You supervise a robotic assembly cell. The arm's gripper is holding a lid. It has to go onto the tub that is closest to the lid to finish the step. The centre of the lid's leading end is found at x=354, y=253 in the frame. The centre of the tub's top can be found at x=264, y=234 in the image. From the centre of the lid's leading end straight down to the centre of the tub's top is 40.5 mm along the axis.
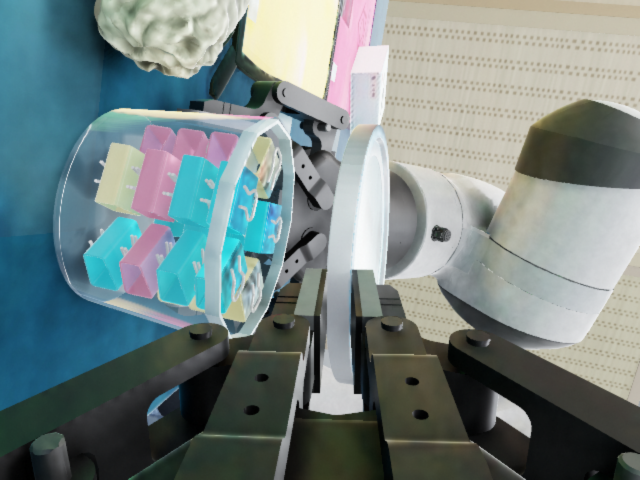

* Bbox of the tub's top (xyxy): [219, 120, 295, 344]
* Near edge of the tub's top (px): x=224, y=226
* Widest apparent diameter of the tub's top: 229 px
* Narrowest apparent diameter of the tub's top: 65 px
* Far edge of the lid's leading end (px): x=371, y=255
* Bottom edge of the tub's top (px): x=243, y=344
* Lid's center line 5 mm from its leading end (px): x=366, y=254
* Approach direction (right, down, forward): [-0.97, -0.18, 0.17]
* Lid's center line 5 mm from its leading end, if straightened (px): x=366, y=255
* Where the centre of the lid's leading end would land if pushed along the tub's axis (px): x=262, y=235
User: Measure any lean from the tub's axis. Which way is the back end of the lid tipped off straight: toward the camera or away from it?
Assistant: The back end is tipped toward the camera.
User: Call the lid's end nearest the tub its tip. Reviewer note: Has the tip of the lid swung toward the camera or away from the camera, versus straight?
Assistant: The tip has swung 3.8° away from the camera.
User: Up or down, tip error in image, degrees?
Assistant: Down 6.1°
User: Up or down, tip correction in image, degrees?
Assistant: Up 6.1°
